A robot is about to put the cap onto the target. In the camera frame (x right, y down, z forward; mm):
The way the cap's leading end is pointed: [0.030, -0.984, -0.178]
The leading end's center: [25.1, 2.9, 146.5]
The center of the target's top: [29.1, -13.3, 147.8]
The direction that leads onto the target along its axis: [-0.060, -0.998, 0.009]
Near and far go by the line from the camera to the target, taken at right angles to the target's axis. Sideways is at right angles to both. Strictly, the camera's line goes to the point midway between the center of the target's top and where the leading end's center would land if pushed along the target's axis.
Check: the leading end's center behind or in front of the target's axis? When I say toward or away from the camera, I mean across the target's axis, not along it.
in front
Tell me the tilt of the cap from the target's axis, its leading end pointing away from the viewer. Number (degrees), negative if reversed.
-10
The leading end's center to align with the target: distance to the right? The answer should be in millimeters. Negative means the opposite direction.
4.7
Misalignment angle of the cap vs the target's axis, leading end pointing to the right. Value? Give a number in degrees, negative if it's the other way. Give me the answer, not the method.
7
